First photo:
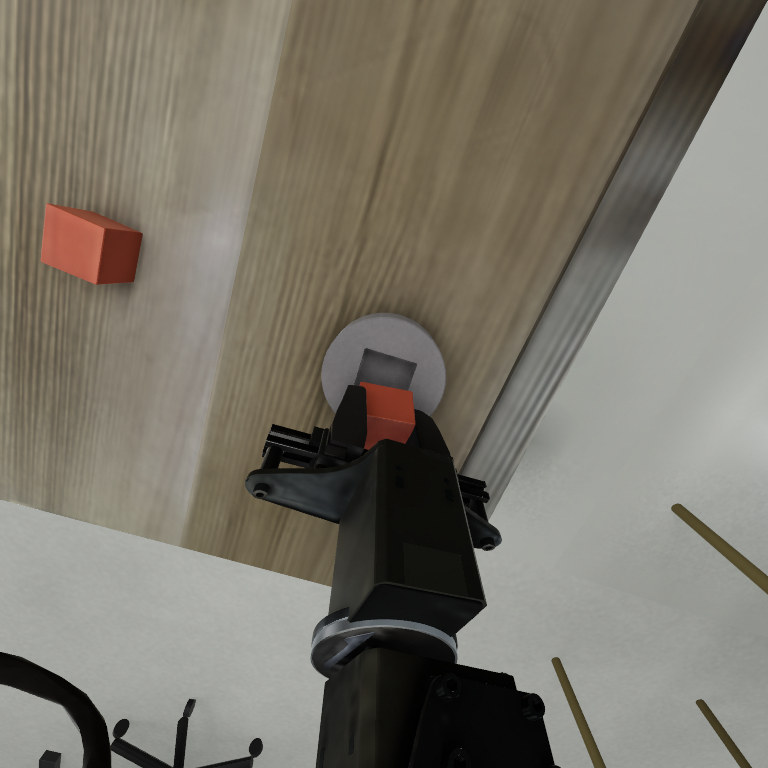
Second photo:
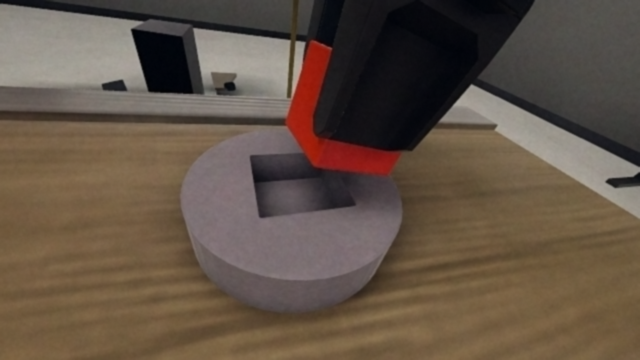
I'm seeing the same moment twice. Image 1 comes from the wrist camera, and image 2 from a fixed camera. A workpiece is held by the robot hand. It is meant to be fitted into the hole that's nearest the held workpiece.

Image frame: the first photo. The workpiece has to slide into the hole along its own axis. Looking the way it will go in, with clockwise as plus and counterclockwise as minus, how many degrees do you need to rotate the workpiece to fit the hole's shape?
+4.1°
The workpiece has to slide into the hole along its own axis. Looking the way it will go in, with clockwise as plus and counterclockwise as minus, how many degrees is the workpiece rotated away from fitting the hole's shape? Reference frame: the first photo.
-4.1°
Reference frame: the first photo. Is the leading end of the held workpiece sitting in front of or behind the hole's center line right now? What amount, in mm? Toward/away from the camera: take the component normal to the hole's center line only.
Behind, 12 mm
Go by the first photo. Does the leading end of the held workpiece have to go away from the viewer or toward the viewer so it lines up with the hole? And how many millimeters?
Toward, 12 mm
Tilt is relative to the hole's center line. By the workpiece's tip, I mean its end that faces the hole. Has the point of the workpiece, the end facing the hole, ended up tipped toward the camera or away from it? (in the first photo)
Toward the camera
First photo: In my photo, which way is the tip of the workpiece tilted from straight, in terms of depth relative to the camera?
Toward the camera
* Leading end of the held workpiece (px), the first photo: (381, 406)
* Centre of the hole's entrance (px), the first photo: (383, 380)
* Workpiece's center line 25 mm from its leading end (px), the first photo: (380, 436)
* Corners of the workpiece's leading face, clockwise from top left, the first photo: (360, 380), (412, 391), (400, 429), (351, 420)
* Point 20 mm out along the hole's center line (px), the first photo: (382, 392)
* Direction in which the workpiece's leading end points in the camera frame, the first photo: [0.02, -0.56, 0.83]
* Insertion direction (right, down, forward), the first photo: [0.02, -0.33, 0.95]
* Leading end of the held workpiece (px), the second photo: (334, 149)
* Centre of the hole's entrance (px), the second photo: (299, 178)
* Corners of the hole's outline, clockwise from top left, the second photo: (249, 155), (326, 151), (357, 205), (259, 218)
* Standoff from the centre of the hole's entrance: 10 mm
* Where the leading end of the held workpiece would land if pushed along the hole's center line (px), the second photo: (329, 171)
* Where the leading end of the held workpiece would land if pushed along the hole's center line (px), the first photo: (381, 400)
